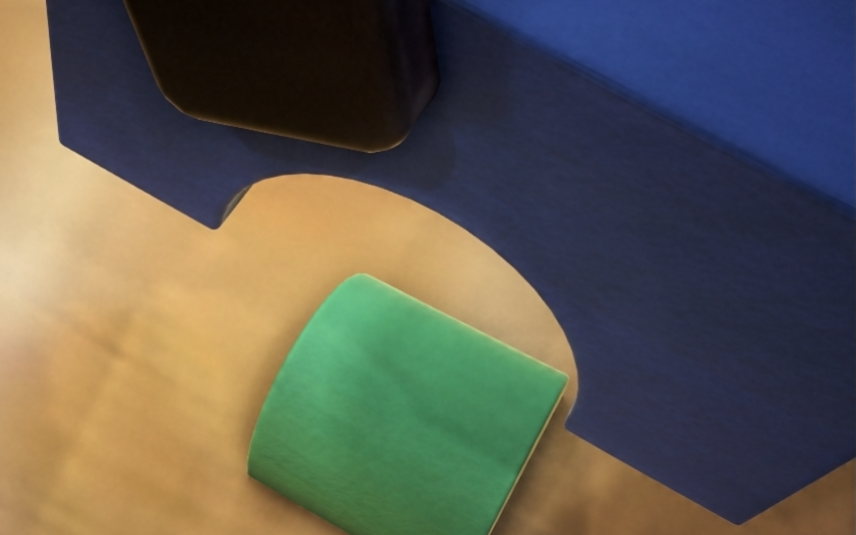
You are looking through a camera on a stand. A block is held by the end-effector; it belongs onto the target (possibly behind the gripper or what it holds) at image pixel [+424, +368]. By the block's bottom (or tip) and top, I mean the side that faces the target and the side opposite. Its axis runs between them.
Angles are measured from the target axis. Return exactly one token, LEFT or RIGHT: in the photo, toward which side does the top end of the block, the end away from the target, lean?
RIGHT
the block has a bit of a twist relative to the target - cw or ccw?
ccw
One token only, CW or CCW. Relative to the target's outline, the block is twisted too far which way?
CCW
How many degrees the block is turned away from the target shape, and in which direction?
2° counterclockwise
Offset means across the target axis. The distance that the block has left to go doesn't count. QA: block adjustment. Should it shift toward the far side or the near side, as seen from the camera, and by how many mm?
Far side, 1.9 mm
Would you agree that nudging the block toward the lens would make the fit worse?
Yes
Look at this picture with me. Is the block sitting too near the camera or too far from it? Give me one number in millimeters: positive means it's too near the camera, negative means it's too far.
+1.9 mm
